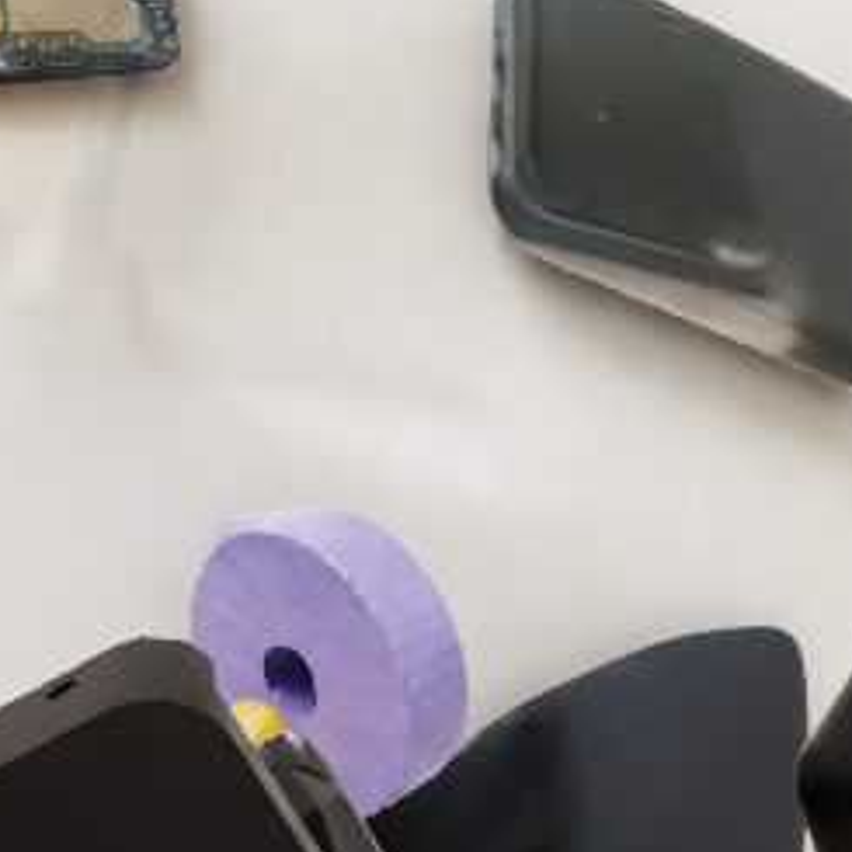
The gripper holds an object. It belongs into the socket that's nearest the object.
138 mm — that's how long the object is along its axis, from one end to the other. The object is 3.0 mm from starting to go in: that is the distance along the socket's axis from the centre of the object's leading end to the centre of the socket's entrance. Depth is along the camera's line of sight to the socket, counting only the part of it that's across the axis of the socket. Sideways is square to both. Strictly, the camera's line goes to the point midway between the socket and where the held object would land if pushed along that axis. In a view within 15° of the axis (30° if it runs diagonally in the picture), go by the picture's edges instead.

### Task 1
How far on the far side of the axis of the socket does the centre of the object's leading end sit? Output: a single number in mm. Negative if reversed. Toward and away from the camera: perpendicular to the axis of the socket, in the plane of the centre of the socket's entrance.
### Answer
6.0

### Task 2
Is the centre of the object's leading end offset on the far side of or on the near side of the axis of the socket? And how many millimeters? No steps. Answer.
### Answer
6.0 mm to the far side

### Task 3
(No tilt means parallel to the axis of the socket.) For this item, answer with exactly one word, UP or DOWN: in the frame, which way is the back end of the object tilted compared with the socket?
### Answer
DOWN

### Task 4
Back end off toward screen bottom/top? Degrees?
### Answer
Toward screen bottom, 13°

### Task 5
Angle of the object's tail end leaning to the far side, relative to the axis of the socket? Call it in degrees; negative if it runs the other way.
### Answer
10

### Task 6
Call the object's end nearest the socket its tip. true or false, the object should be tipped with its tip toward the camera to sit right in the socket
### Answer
false

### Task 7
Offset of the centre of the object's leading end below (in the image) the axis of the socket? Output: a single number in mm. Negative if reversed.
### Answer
4.8

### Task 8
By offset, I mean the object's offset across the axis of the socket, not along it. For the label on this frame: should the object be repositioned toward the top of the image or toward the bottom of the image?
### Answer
Top

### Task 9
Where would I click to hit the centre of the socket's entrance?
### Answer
(289, 681)

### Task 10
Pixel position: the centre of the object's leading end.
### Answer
(271, 720)

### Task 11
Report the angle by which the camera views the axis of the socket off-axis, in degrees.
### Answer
53

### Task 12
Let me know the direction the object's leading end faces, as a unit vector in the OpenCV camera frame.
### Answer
[0.73, -0.47, 0.50]

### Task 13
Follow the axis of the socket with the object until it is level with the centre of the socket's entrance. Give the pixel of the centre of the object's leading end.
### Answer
(283, 714)
